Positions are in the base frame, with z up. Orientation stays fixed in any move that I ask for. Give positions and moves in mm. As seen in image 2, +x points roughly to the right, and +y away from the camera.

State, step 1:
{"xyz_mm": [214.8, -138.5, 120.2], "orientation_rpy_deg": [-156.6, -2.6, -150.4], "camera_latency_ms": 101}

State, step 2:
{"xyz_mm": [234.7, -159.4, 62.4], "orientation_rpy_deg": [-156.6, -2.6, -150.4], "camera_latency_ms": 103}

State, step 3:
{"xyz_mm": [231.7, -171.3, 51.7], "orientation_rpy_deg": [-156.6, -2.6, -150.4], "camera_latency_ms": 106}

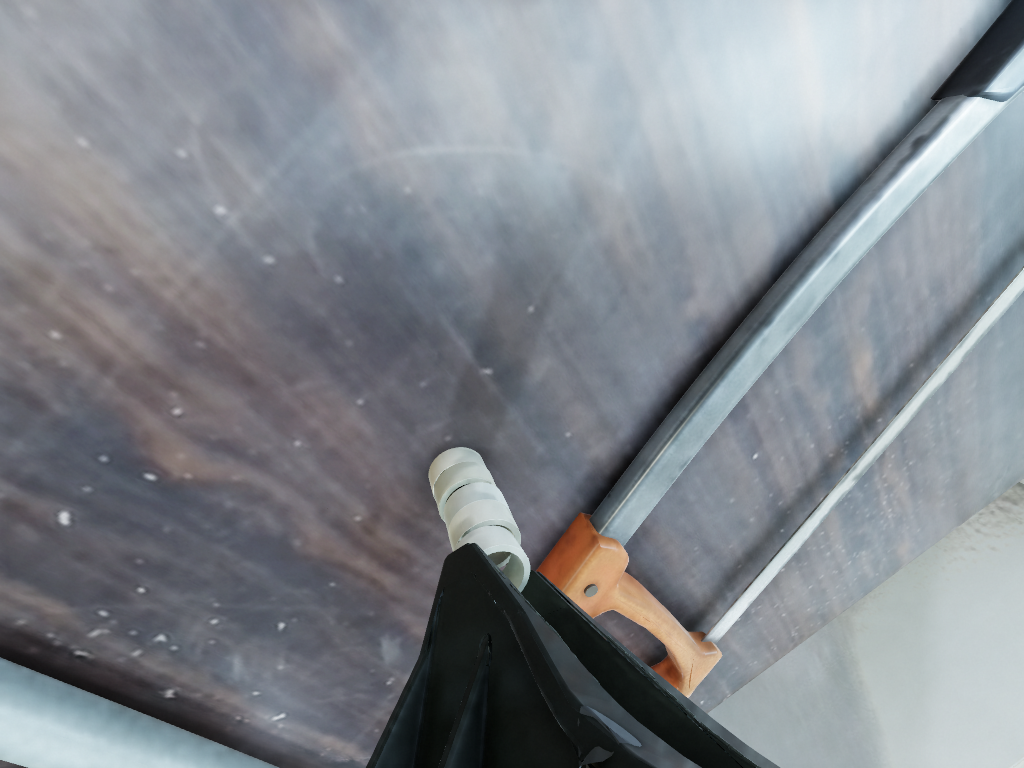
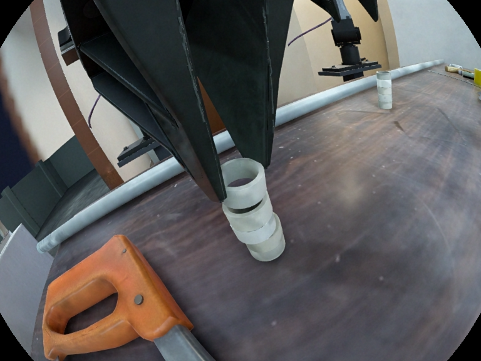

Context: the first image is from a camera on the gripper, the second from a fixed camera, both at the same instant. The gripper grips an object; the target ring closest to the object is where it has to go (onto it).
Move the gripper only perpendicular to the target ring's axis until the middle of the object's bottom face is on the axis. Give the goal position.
[231.2, -173.4, 51.7]
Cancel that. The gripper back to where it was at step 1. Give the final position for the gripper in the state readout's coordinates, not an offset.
[214.8, -138.5, 120.2]
